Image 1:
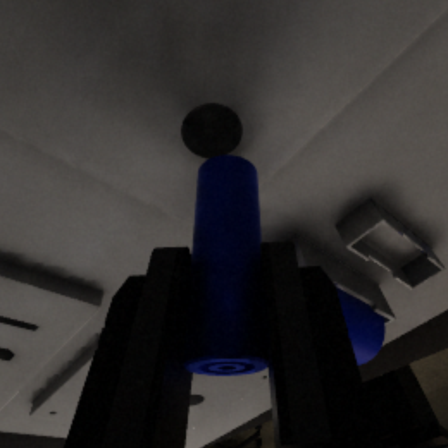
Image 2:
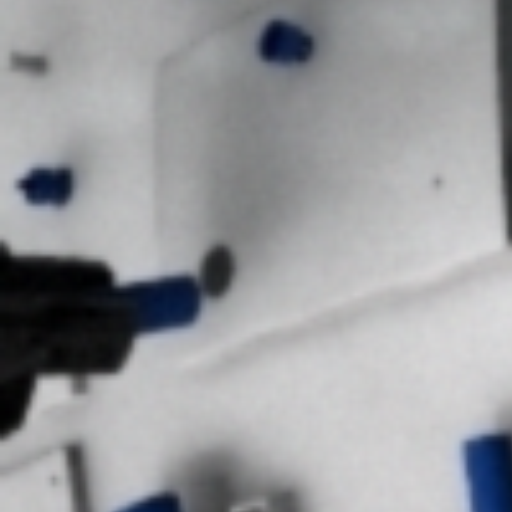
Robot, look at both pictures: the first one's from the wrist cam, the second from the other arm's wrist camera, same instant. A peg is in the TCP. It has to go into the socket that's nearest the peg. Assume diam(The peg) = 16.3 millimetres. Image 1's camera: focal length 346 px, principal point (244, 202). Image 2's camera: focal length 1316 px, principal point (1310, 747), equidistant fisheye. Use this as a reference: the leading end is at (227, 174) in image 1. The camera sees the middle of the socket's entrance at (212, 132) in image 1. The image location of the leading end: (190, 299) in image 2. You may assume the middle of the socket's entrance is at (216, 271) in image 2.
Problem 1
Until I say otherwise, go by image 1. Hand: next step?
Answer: Swing the peg's back end 8 degrees right and 13 degrees closer to the camera, pivoting on its leading end. Move the peg 2.4 mm left and 8.5 mm closer to the camera. Then push it straight in.
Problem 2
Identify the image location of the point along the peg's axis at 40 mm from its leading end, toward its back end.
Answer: (227, 321)
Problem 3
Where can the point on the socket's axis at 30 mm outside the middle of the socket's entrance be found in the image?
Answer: (221, 200)
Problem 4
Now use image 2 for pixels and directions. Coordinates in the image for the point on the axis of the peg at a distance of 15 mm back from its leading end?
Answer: (150, 306)
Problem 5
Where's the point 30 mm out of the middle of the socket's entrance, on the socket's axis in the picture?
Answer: (148, 270)
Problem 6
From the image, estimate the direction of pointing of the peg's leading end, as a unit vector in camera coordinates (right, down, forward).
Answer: [0.25, -0.35, 0.90]
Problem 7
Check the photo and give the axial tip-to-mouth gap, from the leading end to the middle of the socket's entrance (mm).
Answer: 9.2 mm
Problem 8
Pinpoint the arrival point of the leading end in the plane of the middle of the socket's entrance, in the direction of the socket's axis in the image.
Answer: (210, 299)
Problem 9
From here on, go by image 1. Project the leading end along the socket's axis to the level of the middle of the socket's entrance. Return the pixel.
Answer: (224, 156)
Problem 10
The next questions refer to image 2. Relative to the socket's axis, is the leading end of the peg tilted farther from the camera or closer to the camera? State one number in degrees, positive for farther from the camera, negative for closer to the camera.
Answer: -13
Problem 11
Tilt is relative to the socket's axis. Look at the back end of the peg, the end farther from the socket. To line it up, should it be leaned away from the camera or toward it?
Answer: Toward it
